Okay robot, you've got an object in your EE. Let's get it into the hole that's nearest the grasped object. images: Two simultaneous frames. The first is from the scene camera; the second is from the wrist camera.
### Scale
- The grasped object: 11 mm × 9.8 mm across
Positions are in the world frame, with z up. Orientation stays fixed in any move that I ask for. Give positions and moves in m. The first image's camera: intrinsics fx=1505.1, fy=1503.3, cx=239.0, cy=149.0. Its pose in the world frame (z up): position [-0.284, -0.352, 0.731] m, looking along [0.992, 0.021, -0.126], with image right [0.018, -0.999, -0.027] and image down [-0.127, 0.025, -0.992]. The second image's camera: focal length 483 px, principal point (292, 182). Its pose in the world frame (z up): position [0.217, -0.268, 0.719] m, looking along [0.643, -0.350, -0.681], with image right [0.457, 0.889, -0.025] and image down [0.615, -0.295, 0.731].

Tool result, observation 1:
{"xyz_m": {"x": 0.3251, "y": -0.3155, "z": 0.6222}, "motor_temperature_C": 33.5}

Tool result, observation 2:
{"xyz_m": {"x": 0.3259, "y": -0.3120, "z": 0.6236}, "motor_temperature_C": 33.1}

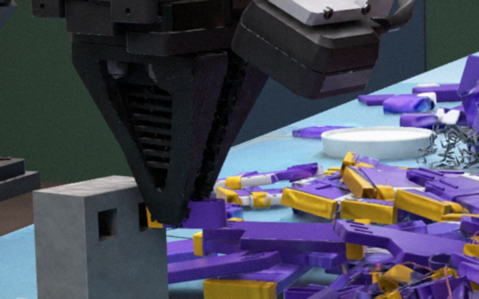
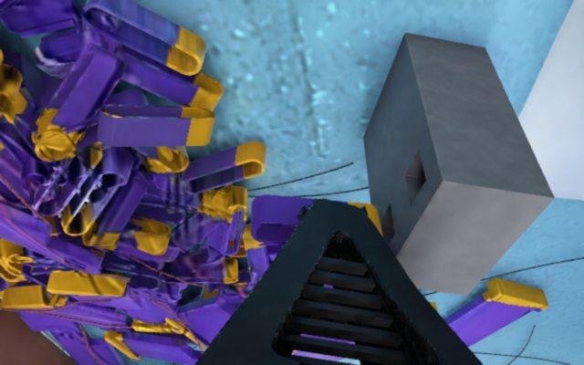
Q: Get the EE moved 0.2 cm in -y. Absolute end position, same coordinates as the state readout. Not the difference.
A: {"x": 0.3259, "y": -0.3140, "z": 0.6236}

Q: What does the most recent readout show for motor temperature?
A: 33.1 C

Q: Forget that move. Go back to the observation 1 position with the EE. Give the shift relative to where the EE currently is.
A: {"x": -0.0008, "y": -0.0035, "z": -0.0014}
